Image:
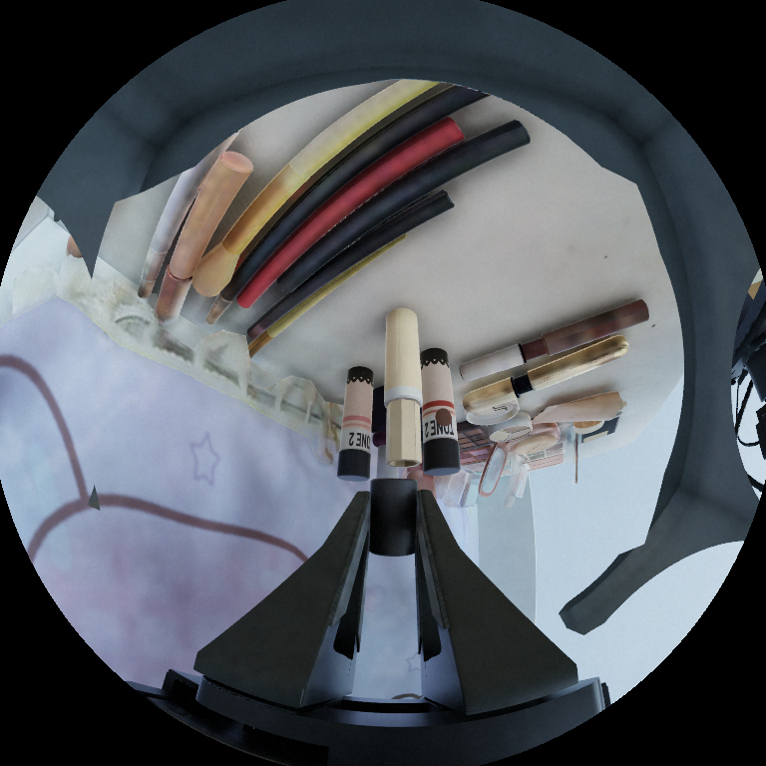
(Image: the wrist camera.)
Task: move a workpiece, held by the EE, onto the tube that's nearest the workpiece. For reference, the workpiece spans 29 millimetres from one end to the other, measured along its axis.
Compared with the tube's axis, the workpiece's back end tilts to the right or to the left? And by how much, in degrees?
left, 0.4 degrees

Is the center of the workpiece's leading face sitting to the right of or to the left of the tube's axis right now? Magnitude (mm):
left, 3.7 mm

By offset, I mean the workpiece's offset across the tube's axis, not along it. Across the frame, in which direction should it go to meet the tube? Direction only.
right

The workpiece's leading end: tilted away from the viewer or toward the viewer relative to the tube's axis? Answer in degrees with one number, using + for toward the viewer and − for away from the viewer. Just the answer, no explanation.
7.6

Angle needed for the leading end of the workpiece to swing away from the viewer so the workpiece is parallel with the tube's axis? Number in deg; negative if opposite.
7.6
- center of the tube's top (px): [403, 463]
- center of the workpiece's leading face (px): [394, 479]
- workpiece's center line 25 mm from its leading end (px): [392, 542]
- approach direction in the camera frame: [0.02, -0.85, 0.52]
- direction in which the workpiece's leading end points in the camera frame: [0.02, -0.91, 0.40]
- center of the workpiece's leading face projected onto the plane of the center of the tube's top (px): [394, 463]
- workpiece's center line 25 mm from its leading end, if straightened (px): [393, 543]
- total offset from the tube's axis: 3.8 mm
